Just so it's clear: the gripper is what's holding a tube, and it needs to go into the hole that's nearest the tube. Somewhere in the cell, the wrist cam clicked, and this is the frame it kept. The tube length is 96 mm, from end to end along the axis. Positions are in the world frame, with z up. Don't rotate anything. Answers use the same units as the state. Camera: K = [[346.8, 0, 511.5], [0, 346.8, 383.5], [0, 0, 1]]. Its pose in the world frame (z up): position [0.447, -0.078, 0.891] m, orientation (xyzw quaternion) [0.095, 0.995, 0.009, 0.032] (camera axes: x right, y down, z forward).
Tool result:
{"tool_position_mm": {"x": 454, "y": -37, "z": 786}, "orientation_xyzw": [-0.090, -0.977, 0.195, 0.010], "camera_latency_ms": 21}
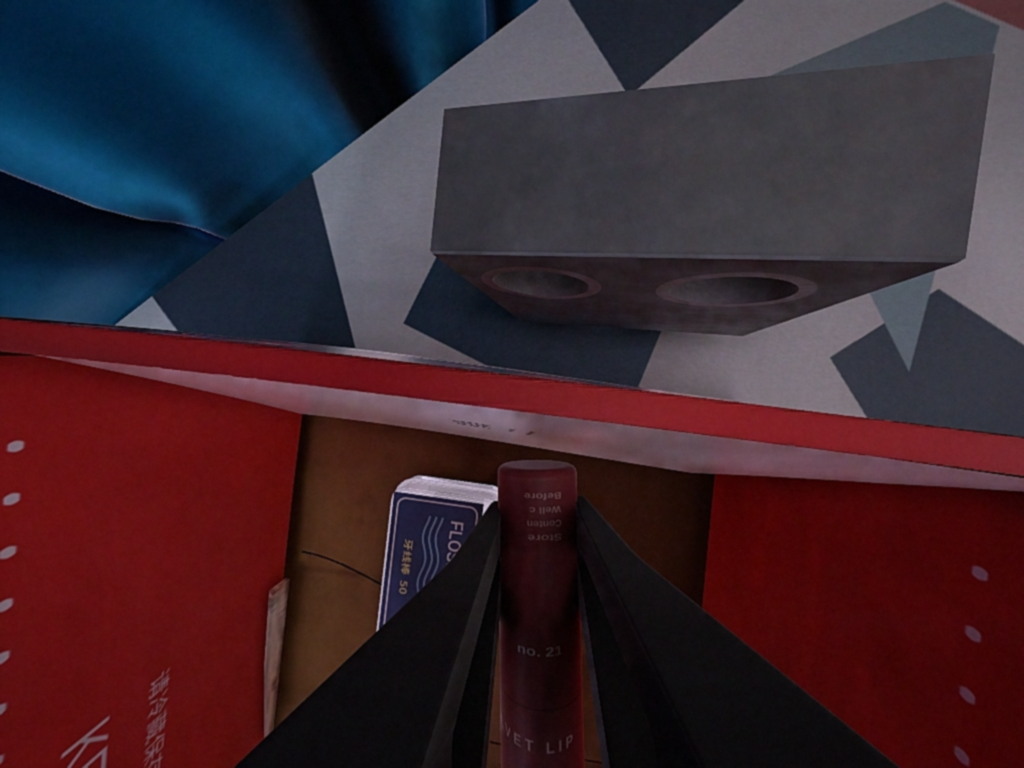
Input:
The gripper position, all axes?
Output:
{"x": 454, "y": -37, "z": 786}
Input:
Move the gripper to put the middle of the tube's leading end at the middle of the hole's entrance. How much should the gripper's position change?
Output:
{"x": -11, "y": -50, "z": 0}
